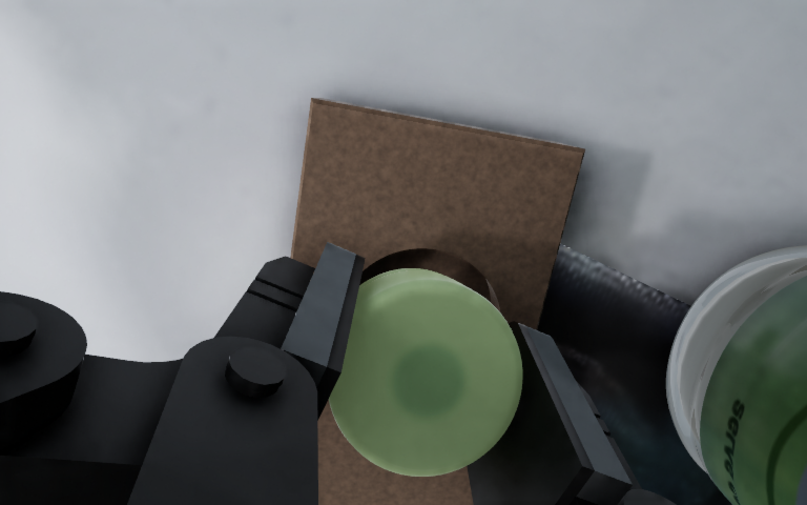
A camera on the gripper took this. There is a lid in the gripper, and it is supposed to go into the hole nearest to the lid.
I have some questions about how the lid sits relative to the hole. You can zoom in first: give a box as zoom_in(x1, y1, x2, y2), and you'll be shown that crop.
zoom_in(240, 80, 660, 500)
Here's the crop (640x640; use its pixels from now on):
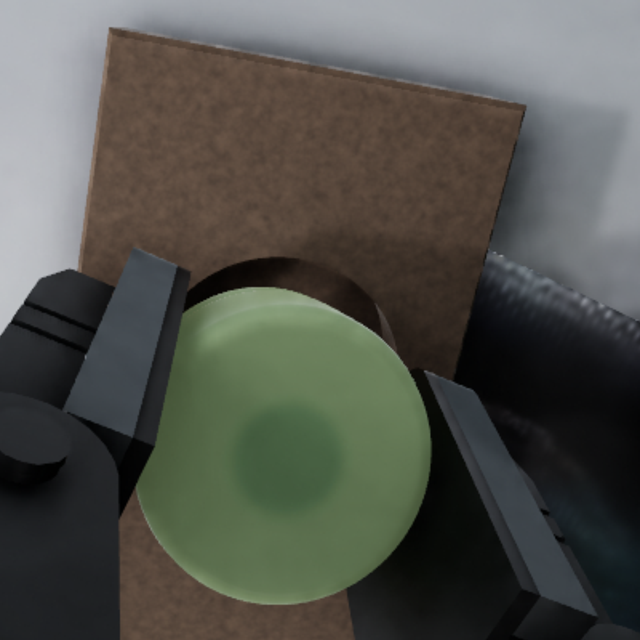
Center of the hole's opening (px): [274, 377]
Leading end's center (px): [259, 414]
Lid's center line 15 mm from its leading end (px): [282, 450]
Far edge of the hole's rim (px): [291, 486]
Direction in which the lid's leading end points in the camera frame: [-0.14, -0.05, 0.99]

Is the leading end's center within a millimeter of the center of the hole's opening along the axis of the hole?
No
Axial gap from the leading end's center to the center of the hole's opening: 19.0 mm
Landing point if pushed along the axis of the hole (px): [251, 351]

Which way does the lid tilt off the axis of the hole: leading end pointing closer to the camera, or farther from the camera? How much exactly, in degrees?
Farther, 12°

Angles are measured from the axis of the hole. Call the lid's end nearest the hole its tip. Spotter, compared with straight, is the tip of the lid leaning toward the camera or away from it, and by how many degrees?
Away from the camera, 12°

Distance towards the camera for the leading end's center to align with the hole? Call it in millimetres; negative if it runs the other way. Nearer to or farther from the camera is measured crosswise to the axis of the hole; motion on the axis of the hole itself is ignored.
-4.4

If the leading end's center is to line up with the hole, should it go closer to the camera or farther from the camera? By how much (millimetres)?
Farther, 4.4 mm

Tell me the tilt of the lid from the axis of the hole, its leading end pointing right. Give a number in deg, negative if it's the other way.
-7

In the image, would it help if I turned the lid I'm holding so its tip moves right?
Yes
